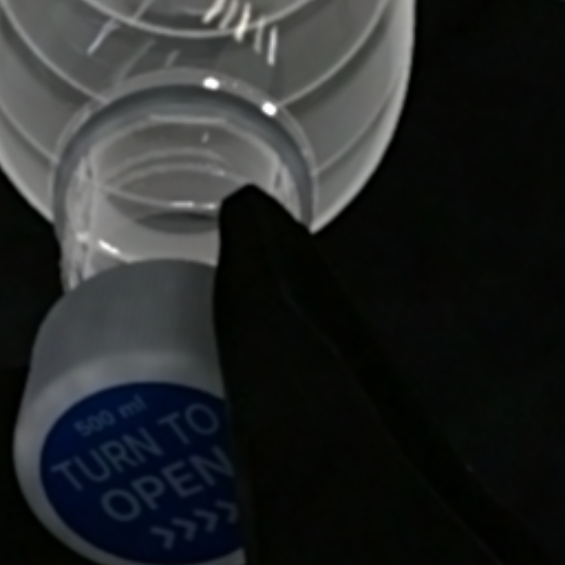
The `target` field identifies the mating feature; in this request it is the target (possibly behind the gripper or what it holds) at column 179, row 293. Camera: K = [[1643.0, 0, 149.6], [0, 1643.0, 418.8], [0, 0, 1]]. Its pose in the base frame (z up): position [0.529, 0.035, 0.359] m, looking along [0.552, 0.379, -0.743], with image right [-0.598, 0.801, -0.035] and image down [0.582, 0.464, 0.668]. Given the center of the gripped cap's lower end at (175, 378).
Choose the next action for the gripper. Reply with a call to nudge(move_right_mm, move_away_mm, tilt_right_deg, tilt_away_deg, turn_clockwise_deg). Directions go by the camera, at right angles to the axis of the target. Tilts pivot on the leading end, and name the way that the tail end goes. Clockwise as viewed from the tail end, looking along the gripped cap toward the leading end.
nudge(0.1, -2.0, 4, 3, 0)
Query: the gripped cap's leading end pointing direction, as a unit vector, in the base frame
[0.00, 0.09, -1.00]
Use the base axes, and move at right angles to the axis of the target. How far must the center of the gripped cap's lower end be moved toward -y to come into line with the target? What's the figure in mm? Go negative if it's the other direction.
1.1
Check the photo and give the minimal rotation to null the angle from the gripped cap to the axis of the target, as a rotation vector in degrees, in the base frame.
[-5, 0, 0]
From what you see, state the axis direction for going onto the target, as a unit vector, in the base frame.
[0.00, 0.00, -1.00]
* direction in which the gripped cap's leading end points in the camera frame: [0.11, -0.62, 0.77]
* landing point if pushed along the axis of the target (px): (177, 307)
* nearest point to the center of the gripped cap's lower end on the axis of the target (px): (177, 364)
